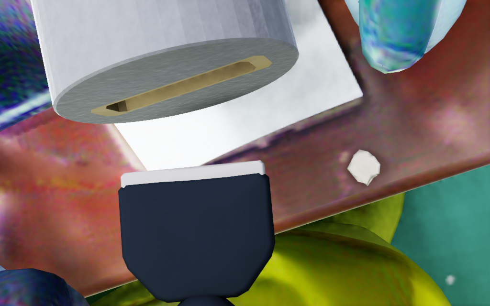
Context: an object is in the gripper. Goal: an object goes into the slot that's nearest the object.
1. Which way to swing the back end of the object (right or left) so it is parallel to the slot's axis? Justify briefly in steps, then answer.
Leading end at [193, 167]
30 mm back along its center line: [201, 270]
If it were straight, that would be at [217, 267]
The difference has a component of 15.9 px left
At about 3.47 px/mm, that's 15.9 / 3.47 = 4.6 mm
Its back end leans asin(4.6 / 30) = 9° that way, so its leading end points right
Final answer: Right
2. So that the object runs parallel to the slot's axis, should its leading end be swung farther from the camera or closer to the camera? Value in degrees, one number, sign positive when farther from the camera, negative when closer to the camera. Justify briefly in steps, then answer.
If it were straight, the object would be seen about 83° from end-on
It's seen about 85° from end-on
Its back end leans 85 - 83 = 2° farther from the camera, so its leading end points closer to the camera
Final answer: 2
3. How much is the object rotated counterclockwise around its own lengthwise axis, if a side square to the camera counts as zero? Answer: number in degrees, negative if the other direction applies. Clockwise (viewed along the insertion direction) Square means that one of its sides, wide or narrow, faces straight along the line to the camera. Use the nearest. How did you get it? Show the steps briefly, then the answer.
Across its leading end, its midline runs from [123, 174] to [264, 161]
Square to the camera, that would run from [121, 173] to [263, 162]
So it's rolled about 8° counterclockwise
Final answer: 8
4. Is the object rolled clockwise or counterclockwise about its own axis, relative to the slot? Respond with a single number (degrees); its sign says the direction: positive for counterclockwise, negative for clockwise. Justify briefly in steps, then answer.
Across its leading end, its midline runs from [123, 174] to [264, 161]
Matched to the slot, that would run from [129, 175] to [261, 159]
So it's rolled about 14° clockwise
Final answer: -14
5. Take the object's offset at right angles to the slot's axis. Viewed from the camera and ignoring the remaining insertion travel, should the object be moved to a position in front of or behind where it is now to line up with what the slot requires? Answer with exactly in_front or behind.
in_front
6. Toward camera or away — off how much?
2.7 mm away from the camera.
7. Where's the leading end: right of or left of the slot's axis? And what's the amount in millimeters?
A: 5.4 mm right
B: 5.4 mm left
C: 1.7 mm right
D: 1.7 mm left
D
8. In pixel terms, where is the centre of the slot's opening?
[180, 88]
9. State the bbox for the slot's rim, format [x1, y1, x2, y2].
[101, 59, 258, 112]
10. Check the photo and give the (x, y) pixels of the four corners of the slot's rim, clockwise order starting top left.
[101, 107], [246, 59], [258, 68], [123, 112]
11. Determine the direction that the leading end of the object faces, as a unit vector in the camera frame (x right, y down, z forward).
[-0.09, -0.99, 0.11]
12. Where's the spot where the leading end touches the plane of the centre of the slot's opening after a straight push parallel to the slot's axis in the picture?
[175, 91]
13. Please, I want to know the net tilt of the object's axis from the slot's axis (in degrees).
9
